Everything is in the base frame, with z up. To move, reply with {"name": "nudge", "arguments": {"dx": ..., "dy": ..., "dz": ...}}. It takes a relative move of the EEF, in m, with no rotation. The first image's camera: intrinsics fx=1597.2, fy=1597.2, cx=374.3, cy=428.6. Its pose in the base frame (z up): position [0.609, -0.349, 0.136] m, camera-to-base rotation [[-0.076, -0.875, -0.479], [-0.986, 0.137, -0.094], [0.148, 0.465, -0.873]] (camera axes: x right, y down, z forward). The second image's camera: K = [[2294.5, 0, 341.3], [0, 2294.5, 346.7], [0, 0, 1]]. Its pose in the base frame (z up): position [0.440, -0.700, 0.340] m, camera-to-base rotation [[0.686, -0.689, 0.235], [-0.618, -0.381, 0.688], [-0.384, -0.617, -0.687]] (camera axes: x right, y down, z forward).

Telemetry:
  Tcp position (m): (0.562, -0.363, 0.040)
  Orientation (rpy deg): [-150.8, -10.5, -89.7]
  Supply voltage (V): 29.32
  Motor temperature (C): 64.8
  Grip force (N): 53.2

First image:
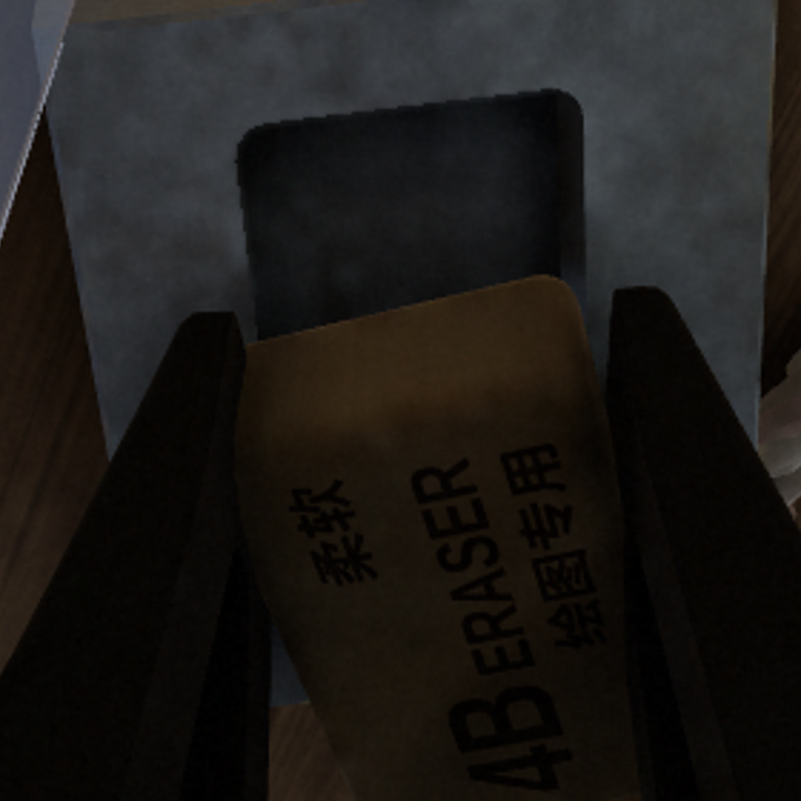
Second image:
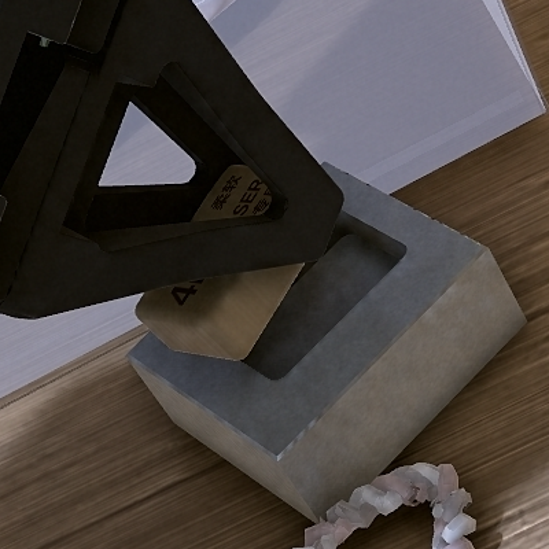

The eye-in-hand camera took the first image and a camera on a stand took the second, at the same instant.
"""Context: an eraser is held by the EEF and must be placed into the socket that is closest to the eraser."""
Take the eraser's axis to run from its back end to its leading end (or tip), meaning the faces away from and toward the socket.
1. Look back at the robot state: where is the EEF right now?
(0.562, -0.363, 0.040)

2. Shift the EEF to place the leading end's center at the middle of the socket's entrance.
{"name": "nudge", "arguments": {"dx": 0.008, "dy": 0.000, "dz": -0.012}}

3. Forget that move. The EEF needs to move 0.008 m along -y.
{"name": "nudge", "arguments": {"dx": 0.000, "dy": -0.008, "dz": 0.000}}
